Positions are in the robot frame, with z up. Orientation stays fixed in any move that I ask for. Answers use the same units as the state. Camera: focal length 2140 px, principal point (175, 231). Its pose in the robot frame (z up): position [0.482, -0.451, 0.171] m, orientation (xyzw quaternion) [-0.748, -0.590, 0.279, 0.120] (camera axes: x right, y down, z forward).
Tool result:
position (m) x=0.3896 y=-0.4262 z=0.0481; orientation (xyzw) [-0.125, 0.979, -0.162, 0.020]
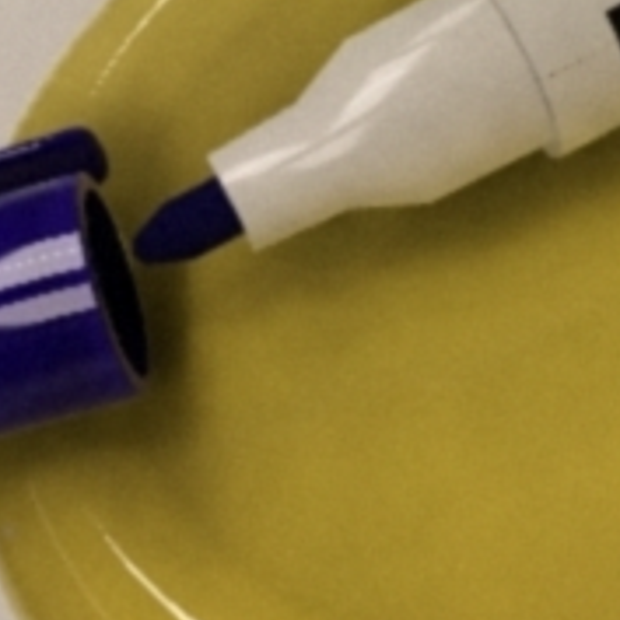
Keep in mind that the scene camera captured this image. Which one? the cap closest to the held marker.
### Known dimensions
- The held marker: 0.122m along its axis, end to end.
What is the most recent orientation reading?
[-0.125, 0.979, -0.162, 0.020]

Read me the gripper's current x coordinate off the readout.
0.3896
